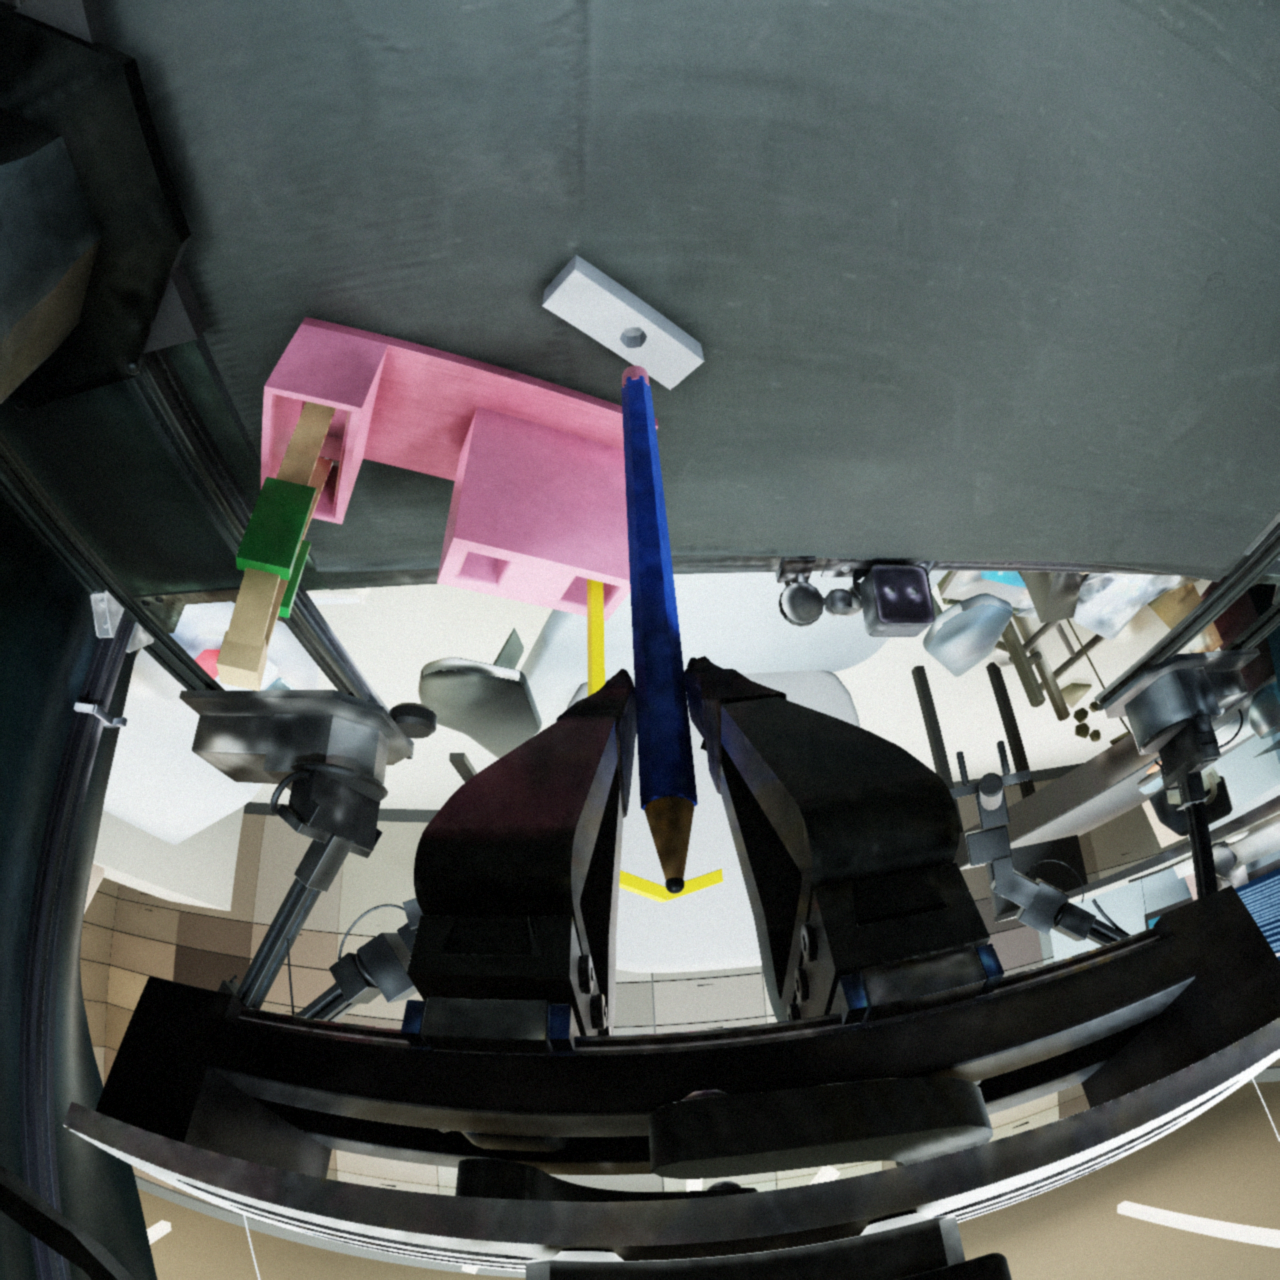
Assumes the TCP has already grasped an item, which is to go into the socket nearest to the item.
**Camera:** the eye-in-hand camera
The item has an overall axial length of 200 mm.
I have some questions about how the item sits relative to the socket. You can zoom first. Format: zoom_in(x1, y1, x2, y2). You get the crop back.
zoom_in(560, 270, 710, 420)
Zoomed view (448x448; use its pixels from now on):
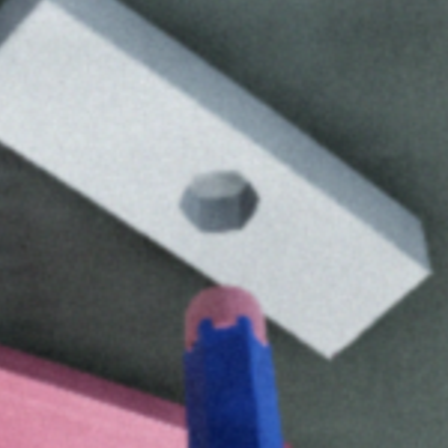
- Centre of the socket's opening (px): (219, 202)
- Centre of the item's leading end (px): (224, 316)
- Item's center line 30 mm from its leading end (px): (233, 422)
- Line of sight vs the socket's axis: 32°
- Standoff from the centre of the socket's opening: 33.6 mm
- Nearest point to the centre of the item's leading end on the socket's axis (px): (228, 331)
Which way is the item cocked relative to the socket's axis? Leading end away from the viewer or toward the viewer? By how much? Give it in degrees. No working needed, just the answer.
Away, 10°
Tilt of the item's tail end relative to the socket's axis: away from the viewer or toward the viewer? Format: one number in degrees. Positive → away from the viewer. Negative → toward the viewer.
-10
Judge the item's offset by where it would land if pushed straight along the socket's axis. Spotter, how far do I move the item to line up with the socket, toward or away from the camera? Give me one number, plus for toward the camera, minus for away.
-2.6 mm
